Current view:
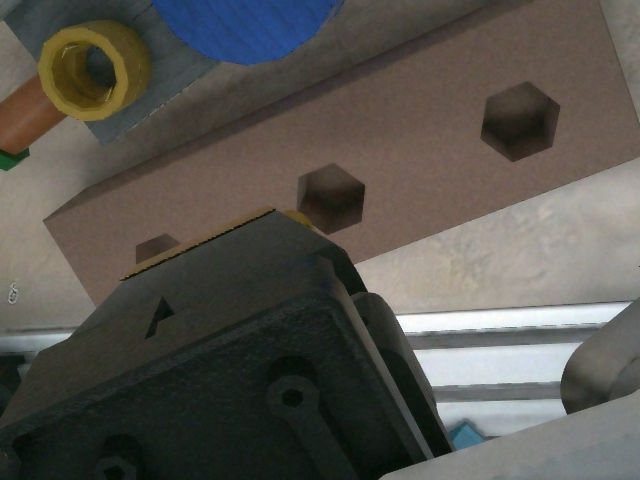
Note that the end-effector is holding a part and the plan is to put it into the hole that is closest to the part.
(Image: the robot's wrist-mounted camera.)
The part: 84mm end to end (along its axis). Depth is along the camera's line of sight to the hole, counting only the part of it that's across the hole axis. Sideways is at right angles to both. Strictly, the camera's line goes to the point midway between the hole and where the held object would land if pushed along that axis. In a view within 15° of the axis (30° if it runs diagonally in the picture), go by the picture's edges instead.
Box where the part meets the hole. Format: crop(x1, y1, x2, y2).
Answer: crop(200, 110, 420, 330)
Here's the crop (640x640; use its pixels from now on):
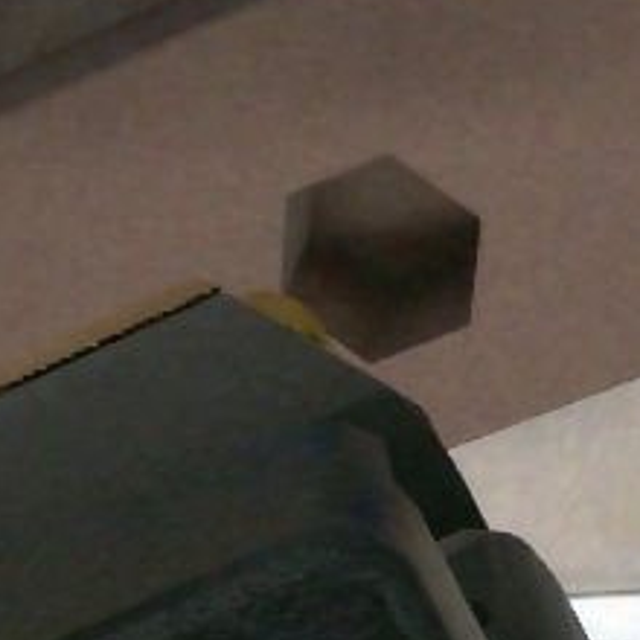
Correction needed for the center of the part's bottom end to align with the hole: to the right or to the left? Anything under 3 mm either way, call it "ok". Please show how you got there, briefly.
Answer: Leading end at (262, 346), hole at (378, 260)
Gap along the axis ≈ 46.5 mm
Pushed straight in, it lands at (322, 215)
Its miss has a component of 69.1 px to the left
Scale that way ≈ 7.68 px/mm
Offset = 69.1 / 7.68 = 9.0 mm
Answer: right
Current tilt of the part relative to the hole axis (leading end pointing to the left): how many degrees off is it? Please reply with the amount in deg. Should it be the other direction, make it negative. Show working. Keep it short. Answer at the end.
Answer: Leading end at (262, 346)
10 mm back along its center line: (258, 385)
If it were straight, that would be at (246, 380)
The difference has a component of 12.5 px to the right
At about 9.44 px/mm, that's 12.5 / 9.44 = 1.3 mm
Its rear end leans asin(1.3 / 10) = 7° that way, so its leading end points to the left
Answer: 7
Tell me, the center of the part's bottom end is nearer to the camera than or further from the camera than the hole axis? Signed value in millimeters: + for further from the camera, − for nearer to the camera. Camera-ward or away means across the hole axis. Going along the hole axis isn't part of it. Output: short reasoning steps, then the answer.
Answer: Leading end at (262, 346), hole at (378, 260)
Gap along the axis ≈ 46.5 mm
Pushed straight in, it lands at (322, 215)
Its miss has a component of 20.5 px nearer to the camera
Scale that way ≈ 7.22 px/mm
Offset = 20.5 / 7.22 = 2.8 mm
Answer: -2.8
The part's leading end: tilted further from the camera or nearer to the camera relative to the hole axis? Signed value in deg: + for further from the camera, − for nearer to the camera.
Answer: -1
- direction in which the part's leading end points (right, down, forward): [0.01, -0.43, 0.90]
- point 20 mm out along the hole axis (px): (359, 314)
